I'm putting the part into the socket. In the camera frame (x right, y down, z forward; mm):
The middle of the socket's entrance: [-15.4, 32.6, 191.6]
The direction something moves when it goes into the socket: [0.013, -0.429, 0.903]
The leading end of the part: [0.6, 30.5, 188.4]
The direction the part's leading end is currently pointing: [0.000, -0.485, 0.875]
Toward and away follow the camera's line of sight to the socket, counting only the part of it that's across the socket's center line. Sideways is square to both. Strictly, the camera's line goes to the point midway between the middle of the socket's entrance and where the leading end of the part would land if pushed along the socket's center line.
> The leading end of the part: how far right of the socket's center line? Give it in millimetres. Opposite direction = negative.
15.7
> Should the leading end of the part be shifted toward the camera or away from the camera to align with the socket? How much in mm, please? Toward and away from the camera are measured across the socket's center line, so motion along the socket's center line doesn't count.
Away, 4.7 mm
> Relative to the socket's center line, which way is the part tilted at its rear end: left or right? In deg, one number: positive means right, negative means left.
1.0
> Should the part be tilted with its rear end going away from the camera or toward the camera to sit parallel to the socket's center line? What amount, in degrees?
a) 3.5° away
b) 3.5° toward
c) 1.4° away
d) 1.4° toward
b
